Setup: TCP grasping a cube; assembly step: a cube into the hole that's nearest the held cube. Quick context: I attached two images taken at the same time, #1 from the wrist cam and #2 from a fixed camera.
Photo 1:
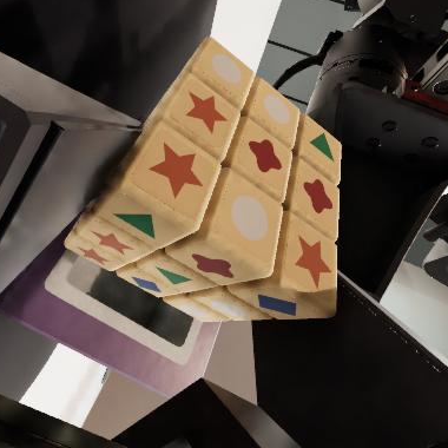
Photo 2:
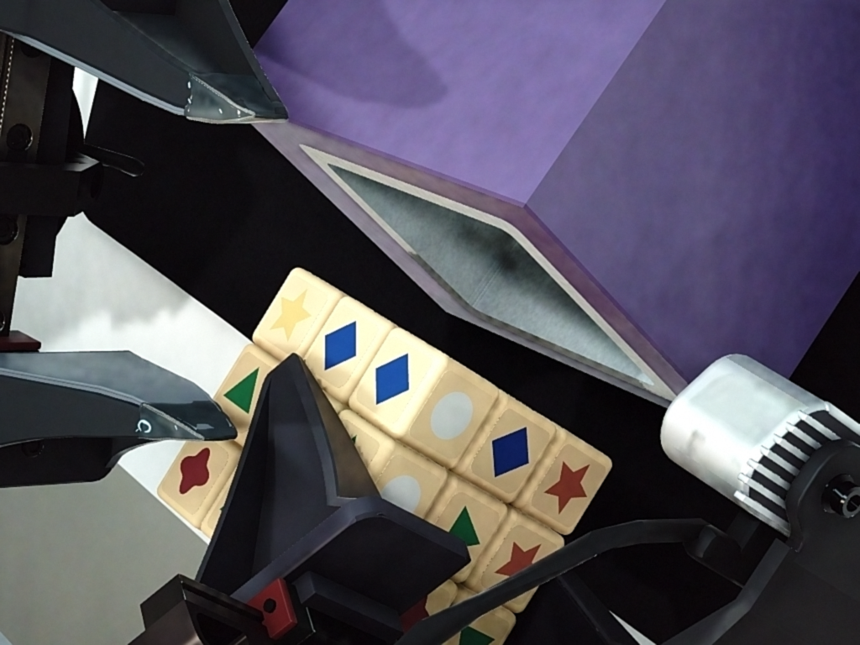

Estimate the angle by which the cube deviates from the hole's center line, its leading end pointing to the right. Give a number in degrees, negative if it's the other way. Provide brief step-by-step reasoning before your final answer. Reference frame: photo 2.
Leading end at (455, 360)
30 mm back along its center line: (381, 481)
If it were straight, that would be at (375, 476)
The difference has a component of 7.9 px to the right
At about 4.77 px/mm, that's 7.9 / 4.77 = 1.7 mm
Its tail end leans asin(1.7 / 30) = 3° that way, so its leading end points to the left
Final answer: -3
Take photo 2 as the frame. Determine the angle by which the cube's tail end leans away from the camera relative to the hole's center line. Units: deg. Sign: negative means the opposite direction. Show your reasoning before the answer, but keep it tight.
Leading end at (455, 360)
30 mm back along its center line: (381, 481)
If it were straight, that would be at (375, 476)
The difference has a component of 2.2 px further from the camera
At about 0.47 px/mm, that's 2.2 / 0.47 = 4.7 mm
Its tail end leans asin(4.7 / 30) = 9° that way, so its leading end points nearer to the camera
Final answer: 9
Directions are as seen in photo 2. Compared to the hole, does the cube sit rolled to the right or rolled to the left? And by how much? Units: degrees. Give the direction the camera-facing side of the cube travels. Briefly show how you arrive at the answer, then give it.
Across its leading end, its midline runs from (366, 305) to (537, 410)
Matched to the hole, that would run from (368, 306) to (535, 409)
So it's rolled about 2° to the left
Final answer: left, 2°
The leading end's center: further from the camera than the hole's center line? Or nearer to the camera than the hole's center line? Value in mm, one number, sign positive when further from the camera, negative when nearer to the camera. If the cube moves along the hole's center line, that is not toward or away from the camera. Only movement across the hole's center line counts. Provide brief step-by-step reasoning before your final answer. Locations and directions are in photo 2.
Photo 2: leading end at (455, 360), hole at (489, 273)
Photo 1: leading end at (167, 218), hole at (161, 250)
Let g be the gap along the axis, d the offset away from photo 2's camera, and s the offset to the right in photo 2
s ≈ 4.3 mm
In photo 2 it looks 19.1 mm out along the axis: 0.98 g + 0.2 d = 19.1
In photo 1 it looks -12.2 mm across the axis (down is positive): -0.99 d + 0.13 s = -12.2
Solving: g = 16.9 mm, d = 12.9 mm
Final answer: 12.9
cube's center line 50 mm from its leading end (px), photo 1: (245, 167)
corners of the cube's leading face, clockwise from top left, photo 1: (139, 131), (238, 199), (201, 322), (61, 246)
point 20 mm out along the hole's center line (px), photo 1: (186, 248)
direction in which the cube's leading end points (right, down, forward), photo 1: [-0.50, 0.41, 0.76]
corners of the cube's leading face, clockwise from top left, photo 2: (293, 261), (446, 353), (619, 460), (462, 365)
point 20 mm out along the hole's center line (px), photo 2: (435, 352)
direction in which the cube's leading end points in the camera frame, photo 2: [0.52, -0.85, 0.01]
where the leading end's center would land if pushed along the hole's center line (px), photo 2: (499, 295)
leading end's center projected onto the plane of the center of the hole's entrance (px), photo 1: (148, 223)
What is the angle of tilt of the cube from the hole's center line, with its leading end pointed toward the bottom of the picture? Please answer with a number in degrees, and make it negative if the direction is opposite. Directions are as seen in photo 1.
9
